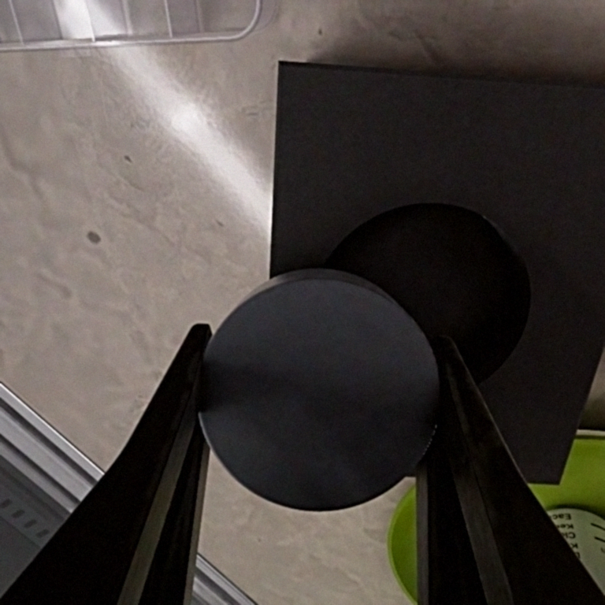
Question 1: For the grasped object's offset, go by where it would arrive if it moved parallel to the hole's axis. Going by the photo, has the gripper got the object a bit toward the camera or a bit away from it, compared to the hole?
A bit away from the camera, 1.4 mm.
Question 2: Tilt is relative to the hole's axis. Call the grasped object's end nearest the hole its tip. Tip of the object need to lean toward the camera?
Yes
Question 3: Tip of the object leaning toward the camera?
No
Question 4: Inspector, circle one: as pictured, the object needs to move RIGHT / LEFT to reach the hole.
Right
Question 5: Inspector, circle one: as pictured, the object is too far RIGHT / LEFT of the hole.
Left
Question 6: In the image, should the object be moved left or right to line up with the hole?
Right
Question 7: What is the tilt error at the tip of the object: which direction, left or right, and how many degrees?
Left, 3°
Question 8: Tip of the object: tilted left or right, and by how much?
Left by 3°
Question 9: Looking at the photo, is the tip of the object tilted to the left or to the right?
To the left.
